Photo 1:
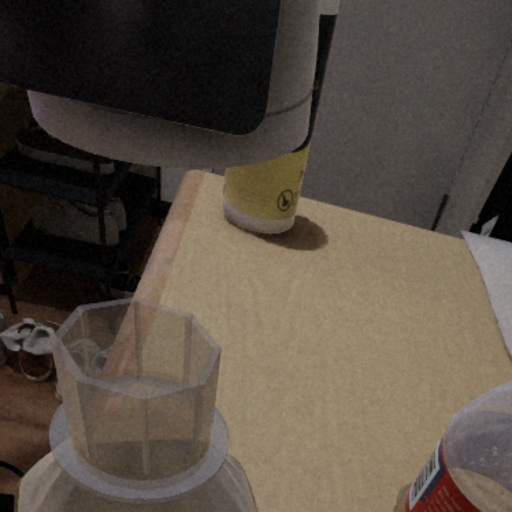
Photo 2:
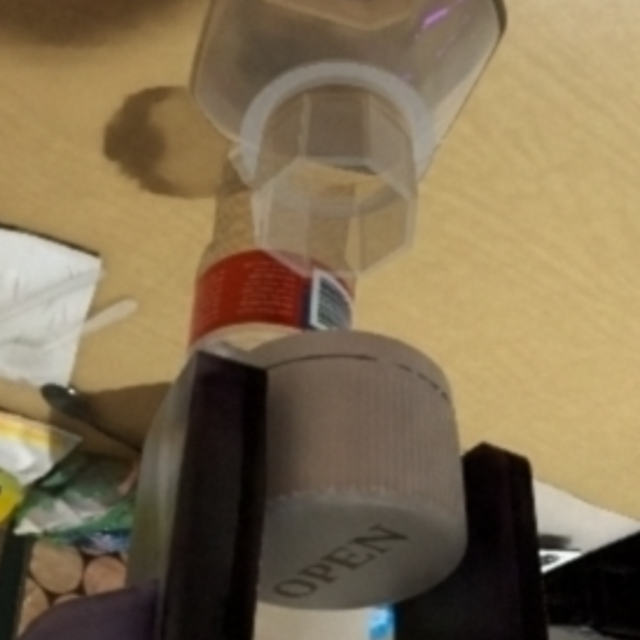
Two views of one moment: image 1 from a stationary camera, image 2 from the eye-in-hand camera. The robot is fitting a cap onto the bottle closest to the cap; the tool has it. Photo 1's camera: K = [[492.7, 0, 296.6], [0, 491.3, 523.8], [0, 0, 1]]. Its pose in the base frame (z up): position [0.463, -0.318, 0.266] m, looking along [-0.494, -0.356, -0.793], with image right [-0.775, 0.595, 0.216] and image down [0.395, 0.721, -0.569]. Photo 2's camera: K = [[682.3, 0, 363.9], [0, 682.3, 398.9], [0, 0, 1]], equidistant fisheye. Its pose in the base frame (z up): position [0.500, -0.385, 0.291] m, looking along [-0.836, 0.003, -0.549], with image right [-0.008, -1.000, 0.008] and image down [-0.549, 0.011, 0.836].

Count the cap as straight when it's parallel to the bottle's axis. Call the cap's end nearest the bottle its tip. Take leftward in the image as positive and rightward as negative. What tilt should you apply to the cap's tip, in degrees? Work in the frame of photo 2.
-2°
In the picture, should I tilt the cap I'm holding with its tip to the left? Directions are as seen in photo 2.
No
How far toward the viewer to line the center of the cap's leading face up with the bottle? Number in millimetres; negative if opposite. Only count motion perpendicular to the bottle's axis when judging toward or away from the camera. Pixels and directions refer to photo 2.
+5.7
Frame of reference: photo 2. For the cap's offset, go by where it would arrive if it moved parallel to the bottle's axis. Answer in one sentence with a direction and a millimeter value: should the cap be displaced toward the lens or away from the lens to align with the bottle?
It should be displaced 5.7 mm toward the lens.
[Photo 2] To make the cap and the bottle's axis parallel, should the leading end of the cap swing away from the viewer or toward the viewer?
toward
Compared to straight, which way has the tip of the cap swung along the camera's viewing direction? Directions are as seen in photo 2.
Away from the camera
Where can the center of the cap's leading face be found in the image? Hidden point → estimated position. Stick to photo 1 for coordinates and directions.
(176, 114)
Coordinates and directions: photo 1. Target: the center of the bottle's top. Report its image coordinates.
(139, 343)
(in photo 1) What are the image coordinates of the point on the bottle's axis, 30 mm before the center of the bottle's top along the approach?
(129, 110)
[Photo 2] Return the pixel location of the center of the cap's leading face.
(331, 414)
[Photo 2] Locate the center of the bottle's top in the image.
(335, 222)
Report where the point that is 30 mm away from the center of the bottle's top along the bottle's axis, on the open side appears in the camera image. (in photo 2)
(330, 390)
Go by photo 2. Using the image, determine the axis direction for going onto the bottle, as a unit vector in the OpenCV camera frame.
[-0.01, -0.84, 0.55]
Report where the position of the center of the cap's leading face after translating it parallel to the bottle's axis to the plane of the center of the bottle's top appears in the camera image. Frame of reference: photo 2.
(335, 249)
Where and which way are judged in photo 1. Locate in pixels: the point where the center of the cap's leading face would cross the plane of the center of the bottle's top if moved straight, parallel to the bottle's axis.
(172, 336)
